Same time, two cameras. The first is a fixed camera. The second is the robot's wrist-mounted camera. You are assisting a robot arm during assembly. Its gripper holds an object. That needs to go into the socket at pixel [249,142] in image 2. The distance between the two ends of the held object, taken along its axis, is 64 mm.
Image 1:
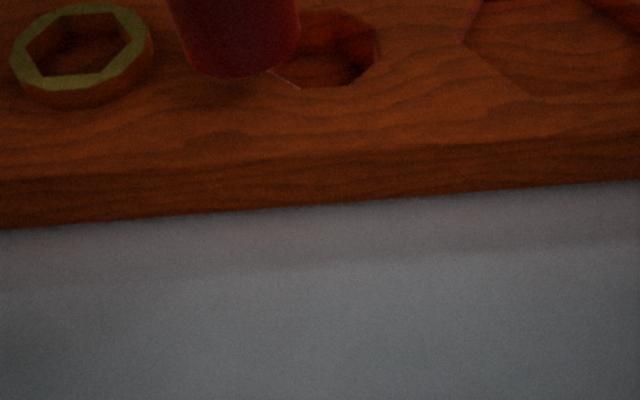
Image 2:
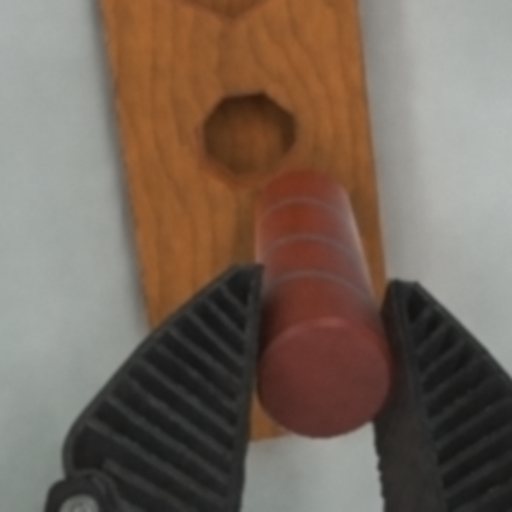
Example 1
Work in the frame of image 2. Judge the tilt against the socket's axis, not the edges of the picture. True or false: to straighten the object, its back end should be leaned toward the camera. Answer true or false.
true
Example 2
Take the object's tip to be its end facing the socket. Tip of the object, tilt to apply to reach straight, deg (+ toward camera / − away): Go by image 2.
-6°
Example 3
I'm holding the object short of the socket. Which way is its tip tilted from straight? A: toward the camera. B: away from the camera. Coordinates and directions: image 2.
A
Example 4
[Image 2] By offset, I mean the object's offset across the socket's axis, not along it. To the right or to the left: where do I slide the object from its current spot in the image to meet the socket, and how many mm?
To the left, 12.8 mm
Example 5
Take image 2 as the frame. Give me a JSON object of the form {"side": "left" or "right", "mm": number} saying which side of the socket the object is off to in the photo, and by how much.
{"side": "right", "mm": 12.8}
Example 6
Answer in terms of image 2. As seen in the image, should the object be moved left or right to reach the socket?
Left
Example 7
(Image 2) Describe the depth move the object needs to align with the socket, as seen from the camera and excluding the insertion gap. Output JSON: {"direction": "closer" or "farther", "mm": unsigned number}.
{"direction": "closer", "mm": 15.5}
